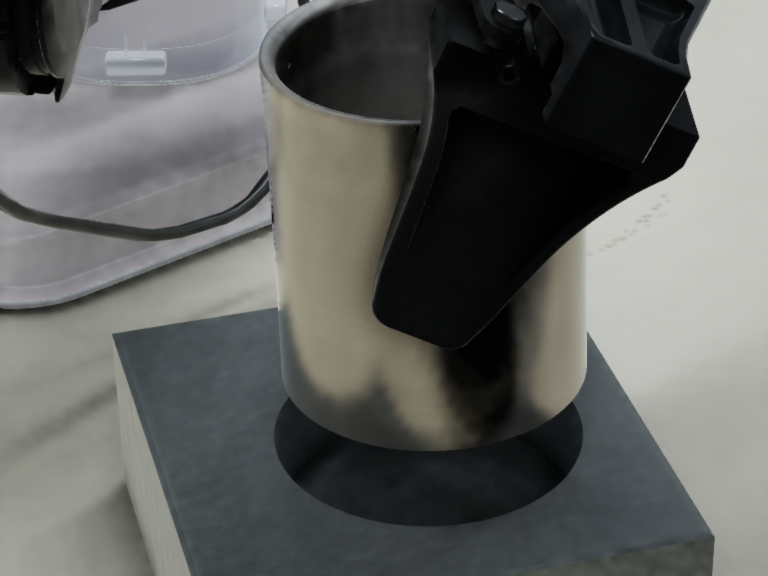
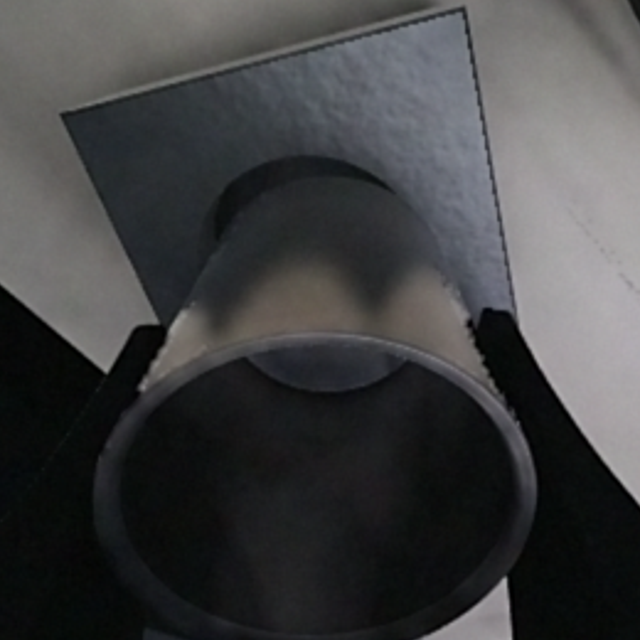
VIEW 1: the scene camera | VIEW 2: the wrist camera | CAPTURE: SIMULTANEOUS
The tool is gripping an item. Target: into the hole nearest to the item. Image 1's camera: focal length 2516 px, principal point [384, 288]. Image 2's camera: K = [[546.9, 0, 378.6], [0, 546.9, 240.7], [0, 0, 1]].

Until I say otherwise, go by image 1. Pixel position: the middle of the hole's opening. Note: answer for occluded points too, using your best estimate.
[428, 430]

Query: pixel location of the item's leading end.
[434, 363]

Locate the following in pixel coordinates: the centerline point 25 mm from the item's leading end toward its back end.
[431, 268]

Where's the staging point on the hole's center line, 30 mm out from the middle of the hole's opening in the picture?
[427, 321]

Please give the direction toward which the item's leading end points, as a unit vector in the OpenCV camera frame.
[0.04, 0.85, 0.52]

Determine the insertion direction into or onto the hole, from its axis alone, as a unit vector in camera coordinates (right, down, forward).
[0.02, 0.84, 0.54]

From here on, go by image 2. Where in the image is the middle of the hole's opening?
[311, 264]

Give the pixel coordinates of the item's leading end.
[330, 290]

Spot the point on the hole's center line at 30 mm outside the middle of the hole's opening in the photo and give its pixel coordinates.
[303, 314]

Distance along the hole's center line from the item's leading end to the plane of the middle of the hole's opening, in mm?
14 mm

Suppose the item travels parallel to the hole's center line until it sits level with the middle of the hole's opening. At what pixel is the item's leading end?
[331, 269]

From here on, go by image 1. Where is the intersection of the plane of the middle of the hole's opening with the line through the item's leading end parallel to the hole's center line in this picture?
[434, 414]

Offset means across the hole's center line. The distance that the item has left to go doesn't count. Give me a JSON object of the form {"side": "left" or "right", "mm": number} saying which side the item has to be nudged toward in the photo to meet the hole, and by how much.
{"side": "left", "mm": 1}

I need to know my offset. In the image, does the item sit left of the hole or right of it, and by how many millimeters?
Right of it, 1 mm

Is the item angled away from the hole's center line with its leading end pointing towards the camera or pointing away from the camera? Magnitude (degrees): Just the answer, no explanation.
1 degree towards

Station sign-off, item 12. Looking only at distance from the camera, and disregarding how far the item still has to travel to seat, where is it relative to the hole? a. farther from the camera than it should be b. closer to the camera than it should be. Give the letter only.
a

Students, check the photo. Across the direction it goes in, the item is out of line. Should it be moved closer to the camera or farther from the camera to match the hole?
Closer

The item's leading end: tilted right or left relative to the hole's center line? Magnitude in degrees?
1 degree right

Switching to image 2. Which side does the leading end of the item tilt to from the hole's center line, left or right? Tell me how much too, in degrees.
1 degree left

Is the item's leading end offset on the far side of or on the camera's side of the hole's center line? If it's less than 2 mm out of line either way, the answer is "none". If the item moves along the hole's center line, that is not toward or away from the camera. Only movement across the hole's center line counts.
none

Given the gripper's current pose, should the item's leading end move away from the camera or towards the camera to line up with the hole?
towards
